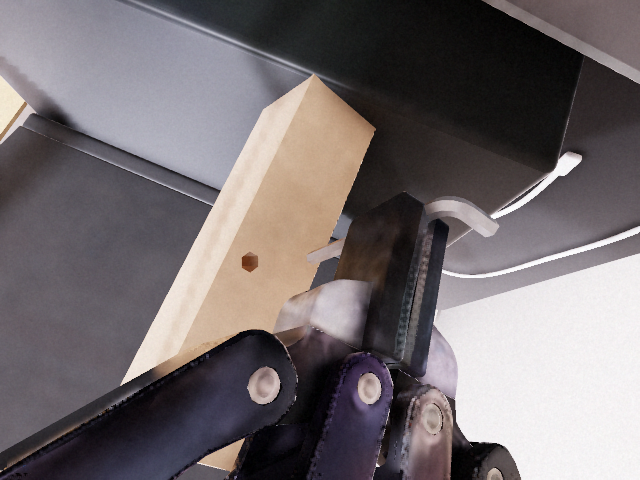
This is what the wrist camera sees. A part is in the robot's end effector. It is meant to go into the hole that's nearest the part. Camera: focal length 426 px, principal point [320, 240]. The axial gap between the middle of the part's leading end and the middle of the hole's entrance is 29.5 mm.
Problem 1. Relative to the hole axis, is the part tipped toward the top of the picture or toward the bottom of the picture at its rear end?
up

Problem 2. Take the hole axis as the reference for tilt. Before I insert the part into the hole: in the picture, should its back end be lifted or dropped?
Dropped

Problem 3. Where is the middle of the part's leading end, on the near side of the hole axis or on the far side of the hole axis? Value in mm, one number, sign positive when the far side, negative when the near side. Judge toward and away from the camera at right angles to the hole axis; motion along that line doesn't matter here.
8.8
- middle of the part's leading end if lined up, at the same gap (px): [288, 262]
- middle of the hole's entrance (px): [250, 262]
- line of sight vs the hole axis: 24°

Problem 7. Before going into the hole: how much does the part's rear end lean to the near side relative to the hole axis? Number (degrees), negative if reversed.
1
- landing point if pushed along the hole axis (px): [271, 258]
